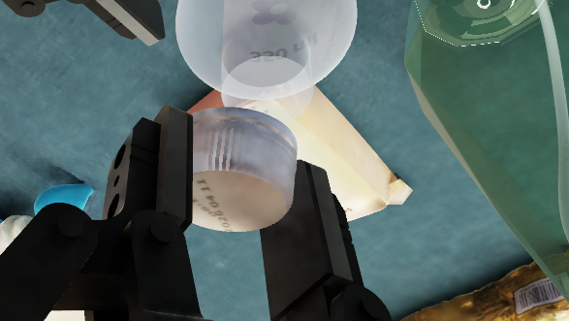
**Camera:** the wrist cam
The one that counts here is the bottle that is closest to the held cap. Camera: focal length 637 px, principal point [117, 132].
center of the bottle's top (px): [266, 92]
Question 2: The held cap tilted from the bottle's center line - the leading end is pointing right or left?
right
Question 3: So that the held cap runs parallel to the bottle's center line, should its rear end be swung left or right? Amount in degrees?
5.9° right
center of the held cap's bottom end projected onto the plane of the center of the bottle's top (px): [231, 100]
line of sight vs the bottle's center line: 38.4°
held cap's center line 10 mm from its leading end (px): [229, 177]
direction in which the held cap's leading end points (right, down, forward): [0.17, -0.80, 0.57]
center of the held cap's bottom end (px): [232, 145]
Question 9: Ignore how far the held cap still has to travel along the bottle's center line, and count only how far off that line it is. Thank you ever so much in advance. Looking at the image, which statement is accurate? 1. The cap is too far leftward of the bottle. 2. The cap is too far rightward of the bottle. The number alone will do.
1
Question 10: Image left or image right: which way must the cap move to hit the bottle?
Image right
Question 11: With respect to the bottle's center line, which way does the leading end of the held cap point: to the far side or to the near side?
near side
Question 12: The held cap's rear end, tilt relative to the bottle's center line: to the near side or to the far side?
far side
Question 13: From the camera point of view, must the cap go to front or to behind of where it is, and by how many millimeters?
To front, 2 mm
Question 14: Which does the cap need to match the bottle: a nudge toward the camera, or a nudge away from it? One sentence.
It needs a nudge toward the camera.
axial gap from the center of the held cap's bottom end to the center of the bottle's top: 19 mm
